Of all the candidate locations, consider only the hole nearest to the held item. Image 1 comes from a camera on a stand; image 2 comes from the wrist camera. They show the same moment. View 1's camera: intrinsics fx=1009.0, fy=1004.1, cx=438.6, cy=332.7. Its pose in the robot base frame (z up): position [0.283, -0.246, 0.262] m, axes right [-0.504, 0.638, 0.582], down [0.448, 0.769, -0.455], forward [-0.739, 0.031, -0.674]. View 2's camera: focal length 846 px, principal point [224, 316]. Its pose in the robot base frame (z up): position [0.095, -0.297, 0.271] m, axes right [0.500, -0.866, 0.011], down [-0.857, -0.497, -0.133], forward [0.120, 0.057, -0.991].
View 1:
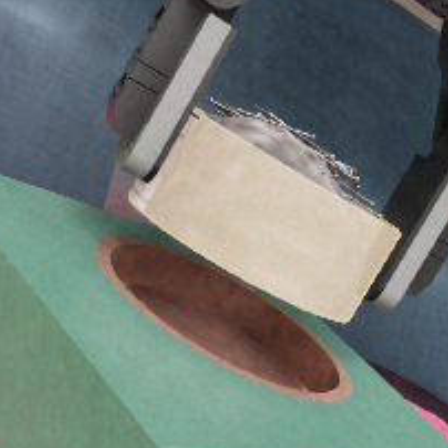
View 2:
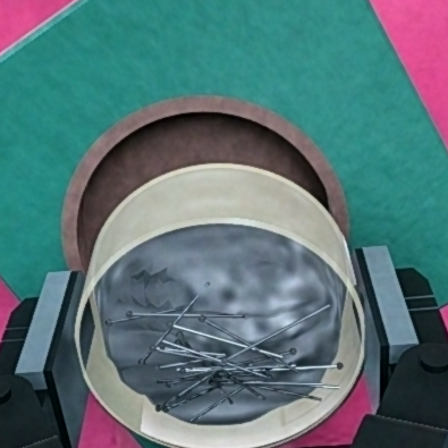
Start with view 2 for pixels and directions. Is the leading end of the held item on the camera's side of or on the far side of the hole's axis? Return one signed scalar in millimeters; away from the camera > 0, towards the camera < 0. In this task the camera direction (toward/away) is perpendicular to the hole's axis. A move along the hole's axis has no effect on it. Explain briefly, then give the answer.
View 2: leading end at [220, 283], hole at [205, 239]
View 1: leading end at [241, 259], hole at [229, 316]
Let g be the gap along the axis, d the offset away from view 2's camera, and s the offset to the right in view 2
s ≈ 3.7 mm
In view 2 it looks 9.4 mm out along the axis: 0.38 g + 0.92 d - 0.02 s = 9.4
In view 1 it looks 12.8 mm out along the axis: 0.96 g + 0.28 d - 0.06 s = 12.8
Solving: g = 12.0 mm, d = 5.3 mm
So: +5.3
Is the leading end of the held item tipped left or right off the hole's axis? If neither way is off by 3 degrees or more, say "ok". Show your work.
Leading end at [220, 283]
30 mm back along its center line: [220, 364]
If it were straight, that would be at [220, 349]
The difference has a component of 0.6 px right
At about 5.16 px/mm, that's 0.6 / 5.16 = 0.1 mm
Its back end leans asin(0.1 / 30) = 0° that way
So: ok
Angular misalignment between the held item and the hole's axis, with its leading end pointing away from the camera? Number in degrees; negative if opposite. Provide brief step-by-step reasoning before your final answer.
Leading end at [220, 283]
30 mm back along its center line: [220, 364]
If it were straight, that would be at [220, 349]
The difference has a component of 14.8 px away from the camera
At about 4.46 px/mm, that's 14.8 / 4.46 = 3.3 mm
Its back end leans asin(3.3 / 30) = 6° that way, so its leading end points towards the camera
So: -6
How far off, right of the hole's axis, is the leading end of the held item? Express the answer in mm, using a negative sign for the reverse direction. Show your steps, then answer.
Leading end at [220, 283], hole at [205, 239]
Gap along the axis ≈ 12.1 mm
Pushed straight in, it lands at [220, 261]
Its miss has a component of 15.9 px right
Scale that way ≈ 4.25 px/mm
Offset = 15.9 / 4.25 = 3.7 mm
So: +3.7
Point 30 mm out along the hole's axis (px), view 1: [296, 209]
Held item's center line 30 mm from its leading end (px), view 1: [305, 148]
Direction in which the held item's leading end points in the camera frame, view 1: [-0.52, 0.85, 0.09]
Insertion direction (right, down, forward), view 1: [-0.55, 0.82, 0.19]
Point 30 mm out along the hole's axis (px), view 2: [202, 296]
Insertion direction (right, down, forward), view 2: [0.00, -0.46, 0.89]
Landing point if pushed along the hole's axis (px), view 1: [215, 301]
